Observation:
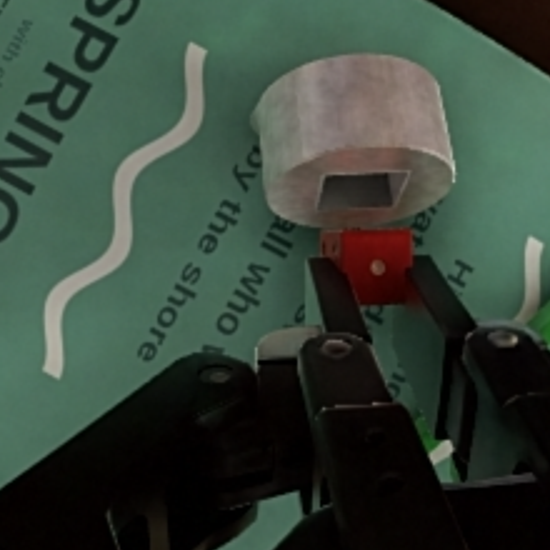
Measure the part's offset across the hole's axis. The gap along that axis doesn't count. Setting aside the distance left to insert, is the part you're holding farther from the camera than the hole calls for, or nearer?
Farther
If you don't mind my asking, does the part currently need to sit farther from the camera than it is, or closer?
closer
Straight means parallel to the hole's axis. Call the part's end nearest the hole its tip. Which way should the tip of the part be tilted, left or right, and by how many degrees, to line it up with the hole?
Left, 5 degrees
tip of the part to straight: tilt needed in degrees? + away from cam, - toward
+21°
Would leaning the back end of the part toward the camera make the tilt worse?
No
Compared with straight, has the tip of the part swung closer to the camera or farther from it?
closer
